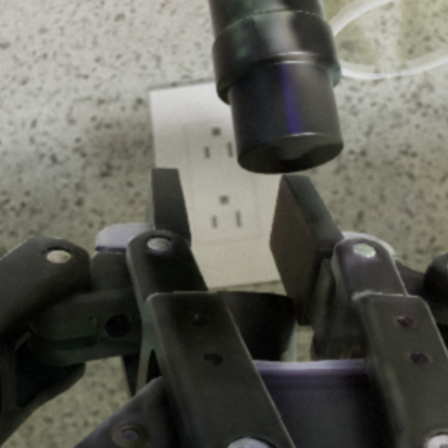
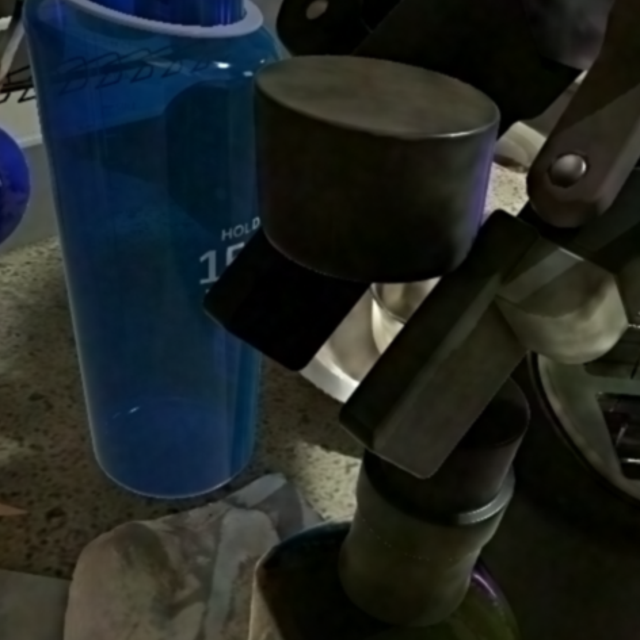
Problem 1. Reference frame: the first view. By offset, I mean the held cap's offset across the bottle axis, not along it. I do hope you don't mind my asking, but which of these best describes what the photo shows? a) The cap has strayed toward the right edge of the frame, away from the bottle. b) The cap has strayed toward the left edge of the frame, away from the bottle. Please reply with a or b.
b
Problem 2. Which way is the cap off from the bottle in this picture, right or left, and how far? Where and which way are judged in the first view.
Left, 17.6 mm
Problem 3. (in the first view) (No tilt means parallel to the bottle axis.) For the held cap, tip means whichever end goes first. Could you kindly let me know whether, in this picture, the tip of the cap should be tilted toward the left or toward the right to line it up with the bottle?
The tip should be tilted toward the left.
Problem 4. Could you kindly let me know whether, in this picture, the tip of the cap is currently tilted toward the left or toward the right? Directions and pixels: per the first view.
The tip is tilted toward the right.
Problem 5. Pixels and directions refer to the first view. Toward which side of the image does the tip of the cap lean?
Right
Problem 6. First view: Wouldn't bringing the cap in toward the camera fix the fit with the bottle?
Yes
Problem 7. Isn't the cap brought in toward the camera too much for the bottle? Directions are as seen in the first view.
No
